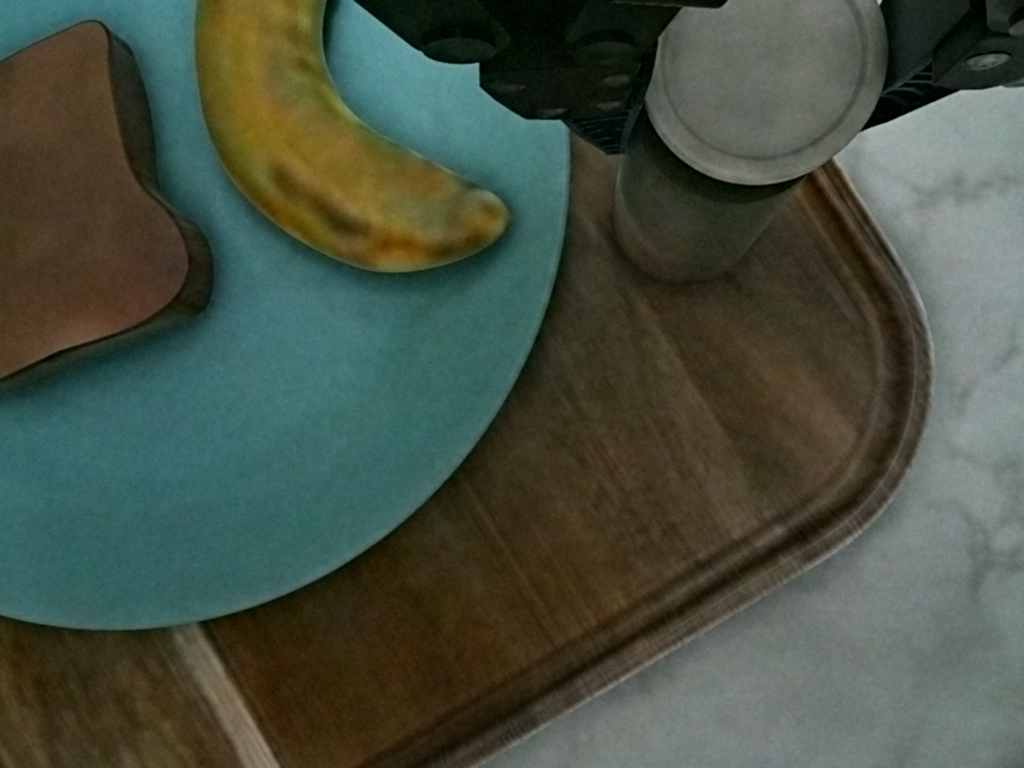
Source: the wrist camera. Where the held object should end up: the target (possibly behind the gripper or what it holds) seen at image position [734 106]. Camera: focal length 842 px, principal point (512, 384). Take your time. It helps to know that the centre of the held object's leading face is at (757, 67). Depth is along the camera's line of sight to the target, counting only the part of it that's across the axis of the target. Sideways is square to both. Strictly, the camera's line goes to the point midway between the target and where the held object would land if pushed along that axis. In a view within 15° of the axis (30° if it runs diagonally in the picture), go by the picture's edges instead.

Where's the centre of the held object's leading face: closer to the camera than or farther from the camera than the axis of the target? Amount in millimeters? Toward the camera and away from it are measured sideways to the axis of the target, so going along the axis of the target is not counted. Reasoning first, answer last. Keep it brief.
Lower end at (757, 67), target at (734, 106)
Gap along the axis ≈ 13.2 mm
Pushed straight on, it lands at (742, 95)
Its miss has a component of 13.5 px farther from the camera
Scale that way ≈ 5.17 px/mm
Offset = 13.5 / 5.17 = 2.6 mm
Final answer: farther, 2.6 mm
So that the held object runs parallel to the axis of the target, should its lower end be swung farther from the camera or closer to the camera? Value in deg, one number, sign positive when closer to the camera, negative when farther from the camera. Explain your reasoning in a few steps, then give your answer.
If it were straight, the held object would be seen about 25° from end-on
It's seen about 22° from end-on
Its rear end leans 25 - 22 = 3° closer to the camera, so its lower end points farther from the camera
Final answer: 3
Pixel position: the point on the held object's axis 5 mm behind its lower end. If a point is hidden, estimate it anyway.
(764, 56)
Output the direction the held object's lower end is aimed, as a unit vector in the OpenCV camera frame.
[0.07, -0.02, 1.00]
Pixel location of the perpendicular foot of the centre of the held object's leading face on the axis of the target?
(748, 79)
